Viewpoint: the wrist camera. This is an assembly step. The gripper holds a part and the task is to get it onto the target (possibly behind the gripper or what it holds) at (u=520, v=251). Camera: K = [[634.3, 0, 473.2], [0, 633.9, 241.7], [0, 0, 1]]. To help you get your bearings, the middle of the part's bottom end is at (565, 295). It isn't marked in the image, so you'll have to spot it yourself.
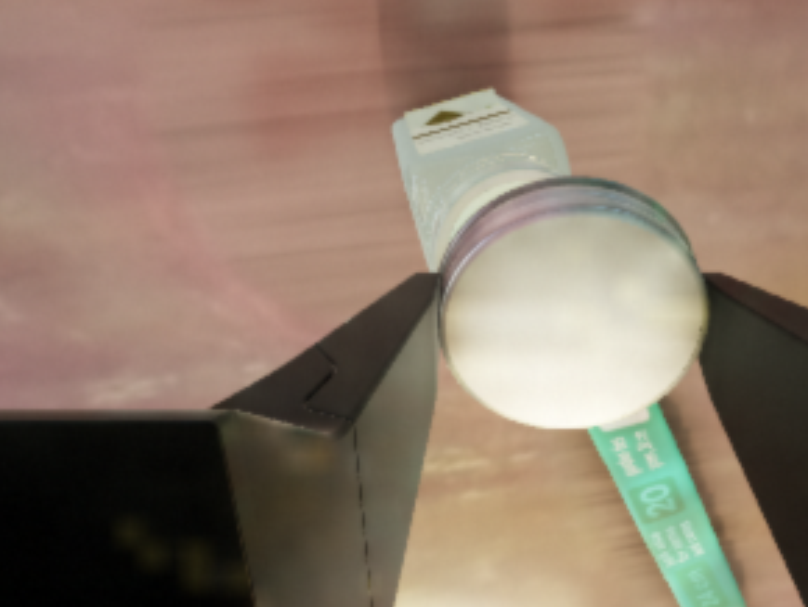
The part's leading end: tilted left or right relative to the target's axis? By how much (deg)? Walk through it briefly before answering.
Leading end at (565, 295)
10 mm back along its center line: (571, 328)
If it were straight, that would be at (583, 321)
The difference has a component of 11.0 px left
At about 6.08 px/mm, that's 11.0 / 6.08 = 1.8 mm
Its tail end leans asin(1.8 / 10) = 10° that way, so its leading end points right
Answer: Right, 10°
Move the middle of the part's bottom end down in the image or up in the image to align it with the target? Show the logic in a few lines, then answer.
Leading end at (565, 295), target at (520, 251)
Gap along the axis ≈ 34.9 mm
Pushed straight on, it lands at (519, 231)
Its miss has a component of 20.9 px up in the image
Scale that way ≈ 4.17 px/mm
Offset = 20.9 / 4.17 = 5.0 mm
Answer: Down
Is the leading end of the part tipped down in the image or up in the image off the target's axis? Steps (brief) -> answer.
Leading end at (565, 295)
10 mm back along its center line: (571, 328)
If it were straight, that would be at (583, 321)
The difference has a component of 7.7 px down in the image
At about 5.66 px/mm, that's 7.7 / 5.66 = 1.4 mm
Its tail end leans asin(1.4 / 10) = 8° that way, so its leading end points up in the image
Answer: Up
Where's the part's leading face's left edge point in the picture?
(435, 291)
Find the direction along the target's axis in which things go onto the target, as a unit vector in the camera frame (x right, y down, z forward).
[-0.16, -0.33, 0.93]
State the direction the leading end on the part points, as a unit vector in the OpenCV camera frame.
[0.02, -0.46, 0.89]
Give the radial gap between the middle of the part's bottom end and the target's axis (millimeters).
5.0 mm
